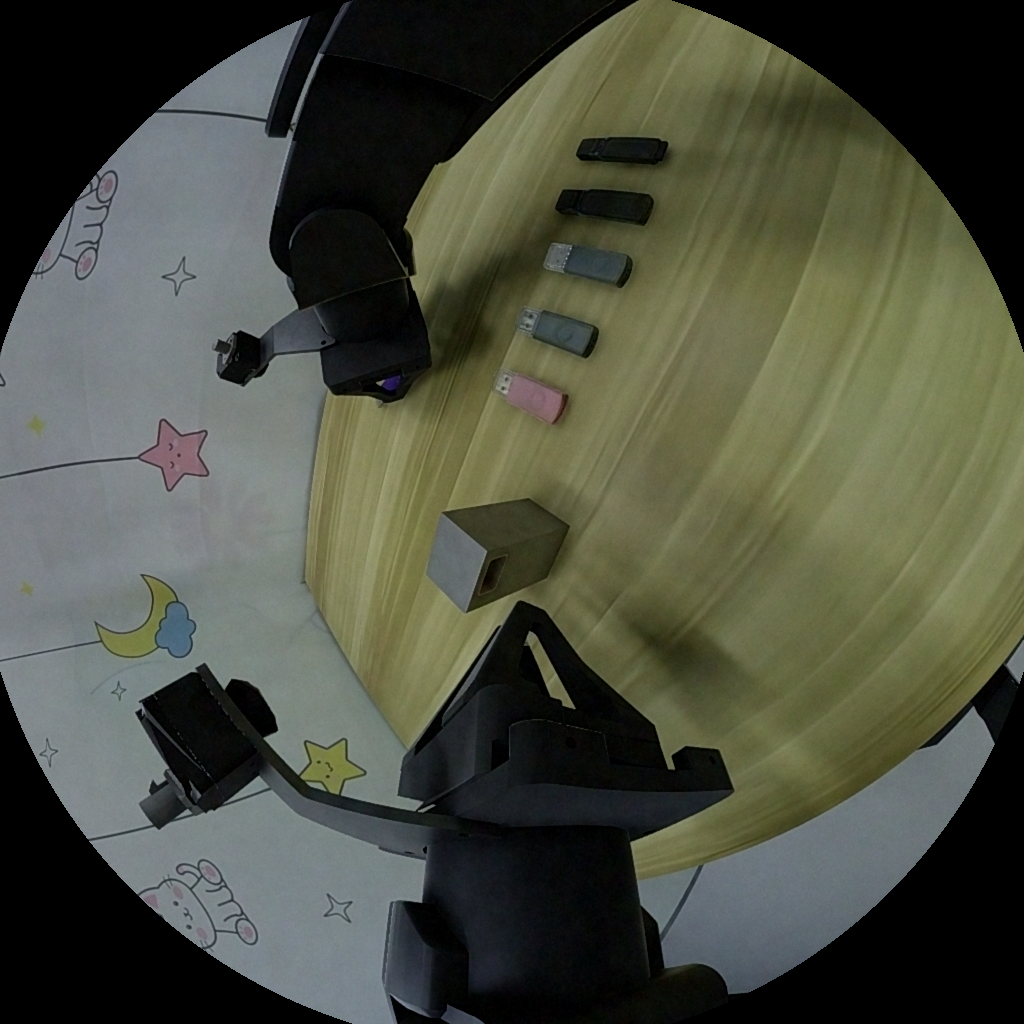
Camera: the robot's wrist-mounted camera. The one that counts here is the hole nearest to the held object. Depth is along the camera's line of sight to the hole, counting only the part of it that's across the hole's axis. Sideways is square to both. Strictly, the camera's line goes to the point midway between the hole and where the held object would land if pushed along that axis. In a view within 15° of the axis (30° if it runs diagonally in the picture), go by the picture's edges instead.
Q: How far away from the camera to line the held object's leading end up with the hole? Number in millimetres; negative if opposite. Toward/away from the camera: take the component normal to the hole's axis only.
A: -12.5
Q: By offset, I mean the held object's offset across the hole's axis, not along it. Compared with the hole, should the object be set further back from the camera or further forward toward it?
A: Further forward
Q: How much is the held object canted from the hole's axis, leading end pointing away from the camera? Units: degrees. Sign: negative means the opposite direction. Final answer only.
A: 9
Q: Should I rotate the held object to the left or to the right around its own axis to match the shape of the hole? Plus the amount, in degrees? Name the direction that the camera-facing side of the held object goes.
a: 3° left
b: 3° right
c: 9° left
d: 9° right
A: c
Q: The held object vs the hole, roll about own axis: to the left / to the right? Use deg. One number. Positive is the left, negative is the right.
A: -9
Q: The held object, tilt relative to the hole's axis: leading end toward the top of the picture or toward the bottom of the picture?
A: up
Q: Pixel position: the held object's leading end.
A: (518,610)
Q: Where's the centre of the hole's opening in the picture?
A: (492,575)
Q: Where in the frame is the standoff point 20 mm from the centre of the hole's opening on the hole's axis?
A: (523,601)
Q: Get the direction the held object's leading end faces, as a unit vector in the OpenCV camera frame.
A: [-0.44, -0.60, 0.67]
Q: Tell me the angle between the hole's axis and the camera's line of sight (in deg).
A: 63°
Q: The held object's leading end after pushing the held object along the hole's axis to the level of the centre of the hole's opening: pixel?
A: (495,590)
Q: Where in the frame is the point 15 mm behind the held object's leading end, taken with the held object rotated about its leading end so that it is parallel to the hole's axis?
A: (541,630)
